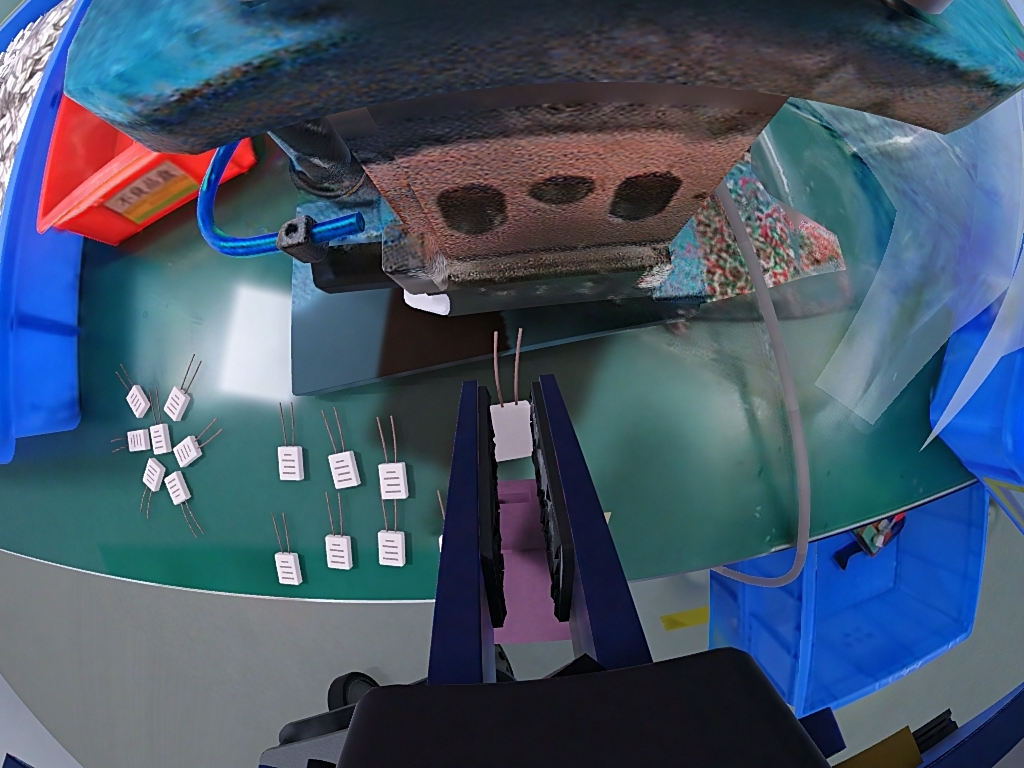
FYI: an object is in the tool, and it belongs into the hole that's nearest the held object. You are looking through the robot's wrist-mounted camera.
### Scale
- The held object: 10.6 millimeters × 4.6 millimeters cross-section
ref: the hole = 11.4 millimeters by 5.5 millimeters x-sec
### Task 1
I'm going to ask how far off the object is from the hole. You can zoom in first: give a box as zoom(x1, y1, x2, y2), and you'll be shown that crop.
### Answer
zoom(370, 240, 670, 540)
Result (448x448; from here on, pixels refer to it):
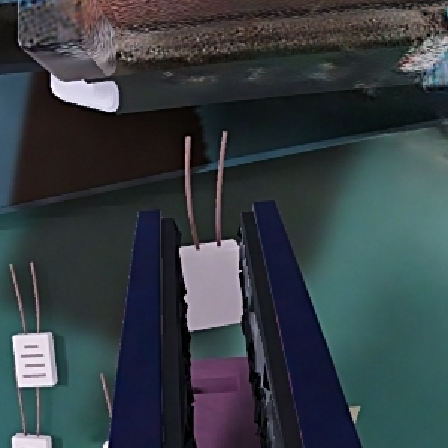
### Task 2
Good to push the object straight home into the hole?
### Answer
No. Roll the object 13° clockwise, as seen from its back end. Move the object 1.7 mm left and 4.7 mm away from the camera. Then guide it straight in.
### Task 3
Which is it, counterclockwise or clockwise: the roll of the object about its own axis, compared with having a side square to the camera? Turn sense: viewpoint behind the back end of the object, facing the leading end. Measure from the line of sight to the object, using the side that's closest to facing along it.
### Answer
Counterclockwise
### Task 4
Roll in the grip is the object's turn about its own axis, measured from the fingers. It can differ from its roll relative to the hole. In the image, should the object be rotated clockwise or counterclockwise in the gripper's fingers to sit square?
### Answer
clockwise
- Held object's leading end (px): (214, 321)
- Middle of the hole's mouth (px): (211, 385)
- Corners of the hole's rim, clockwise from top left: (182, 379), (239, 376), (240, 391), (181, 395)
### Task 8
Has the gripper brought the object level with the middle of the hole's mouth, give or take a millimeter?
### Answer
No
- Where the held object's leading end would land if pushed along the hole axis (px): (221, 398)
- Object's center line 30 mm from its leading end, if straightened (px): (198, 159)
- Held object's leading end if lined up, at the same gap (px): (203, 310)
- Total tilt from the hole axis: 1°
